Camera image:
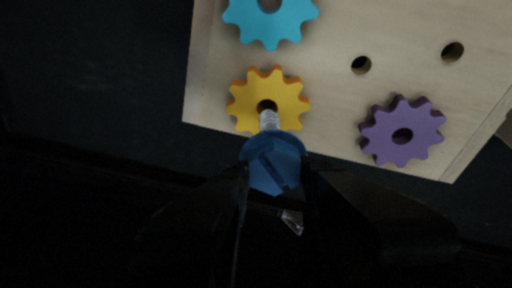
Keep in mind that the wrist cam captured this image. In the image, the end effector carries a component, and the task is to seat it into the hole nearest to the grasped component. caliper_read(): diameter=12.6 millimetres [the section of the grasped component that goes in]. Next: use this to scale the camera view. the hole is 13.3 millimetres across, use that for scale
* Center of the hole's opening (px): (267, 108)
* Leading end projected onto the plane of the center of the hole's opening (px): (267, 114)
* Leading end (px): (267, 116)
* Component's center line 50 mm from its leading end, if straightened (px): (263, 166)

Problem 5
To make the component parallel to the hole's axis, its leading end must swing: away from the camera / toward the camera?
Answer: Toward
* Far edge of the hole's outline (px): (266, 118)

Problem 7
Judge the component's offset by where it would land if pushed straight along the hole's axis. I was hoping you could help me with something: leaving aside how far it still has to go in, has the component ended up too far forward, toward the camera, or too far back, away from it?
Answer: back

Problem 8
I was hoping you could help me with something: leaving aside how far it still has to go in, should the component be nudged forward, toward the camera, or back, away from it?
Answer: forward

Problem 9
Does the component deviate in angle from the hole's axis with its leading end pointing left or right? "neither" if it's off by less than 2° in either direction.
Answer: Left

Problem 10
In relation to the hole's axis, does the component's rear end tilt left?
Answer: No
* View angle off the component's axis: 27.1°
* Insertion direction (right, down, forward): [0.07, -0.56, 0.82]
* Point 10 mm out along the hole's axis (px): (266, 116)
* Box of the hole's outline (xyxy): [256, 99, 277, 118]
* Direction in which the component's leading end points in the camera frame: [-0.01, -0.53, 0.85]
